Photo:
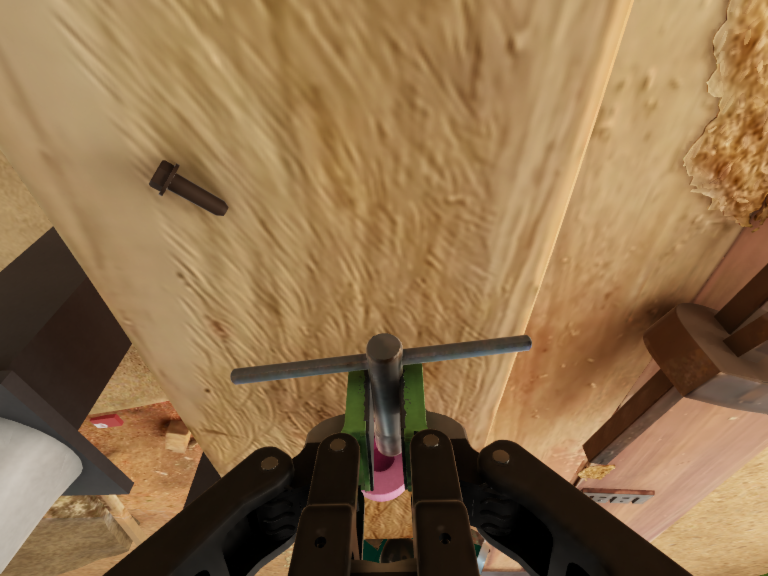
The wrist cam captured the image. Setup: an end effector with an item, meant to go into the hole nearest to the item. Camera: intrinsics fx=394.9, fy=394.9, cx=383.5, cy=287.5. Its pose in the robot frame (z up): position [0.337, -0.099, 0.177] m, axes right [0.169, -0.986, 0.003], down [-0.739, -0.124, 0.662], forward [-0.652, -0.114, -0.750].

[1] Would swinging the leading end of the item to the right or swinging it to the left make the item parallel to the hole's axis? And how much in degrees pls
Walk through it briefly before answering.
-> Leading end at [391, 442]
50 mm back along its center line: [386, 387]
If it were straight, that would be at [389, 412]
The difference has a component of 2.8 px to the left
At about 2.61 px/mm, that's 2.8 / 2.61 = 1.1 mm
Its tail end leans asin(1.1 / 50) = 1° that way, so its leading end points to the right
=> left, 1°
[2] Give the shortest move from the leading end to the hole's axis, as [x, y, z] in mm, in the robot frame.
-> [-2.4, 5.4, 4.7]
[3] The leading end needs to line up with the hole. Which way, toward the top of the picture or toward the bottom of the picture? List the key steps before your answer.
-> Leading end at [391, 442], hole at [379, 454]
Gap along the axis ≈ 3.0 mm
Pushed straight in, it lands at [391, 443]
Its miss has a component of 10.7 px toward the top of the picture
Scale that way ≈ 2.19 px/mm
Offset = 10.7 / 2.19 = 4.9 mm
=> down
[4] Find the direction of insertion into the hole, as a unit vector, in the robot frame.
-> [-0.95, -0.19, -0.26]
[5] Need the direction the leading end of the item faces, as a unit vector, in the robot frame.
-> [-0.97, -0.21, -0.06]
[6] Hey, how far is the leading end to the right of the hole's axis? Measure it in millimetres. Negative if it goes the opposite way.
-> 5.7
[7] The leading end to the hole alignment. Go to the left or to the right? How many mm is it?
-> left, 5.7 mm
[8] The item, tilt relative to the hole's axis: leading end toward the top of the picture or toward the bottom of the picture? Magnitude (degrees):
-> down, 12°
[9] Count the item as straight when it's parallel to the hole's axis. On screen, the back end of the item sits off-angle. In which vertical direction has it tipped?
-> Up
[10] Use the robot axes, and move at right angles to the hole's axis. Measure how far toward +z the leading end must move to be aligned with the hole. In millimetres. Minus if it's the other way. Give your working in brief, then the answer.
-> Move to the right ≈ -5.7 mm, along [0.19, -0.98, 0.01]
Move toward the bottom of the picture ≈ 4.9 mm, along [-0.26, -0.04, 0.96]
z: -5.7 × 0.01 + 4.9 × 0.96 = 4.6 mm
=> 4.6
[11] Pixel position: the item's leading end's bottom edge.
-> [391, 457]
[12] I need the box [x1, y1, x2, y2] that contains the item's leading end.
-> [375, 427, 406, 457]
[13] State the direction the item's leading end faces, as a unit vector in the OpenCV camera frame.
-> [0.05, 0.71, 0.71]
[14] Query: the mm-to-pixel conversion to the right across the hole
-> 2.1
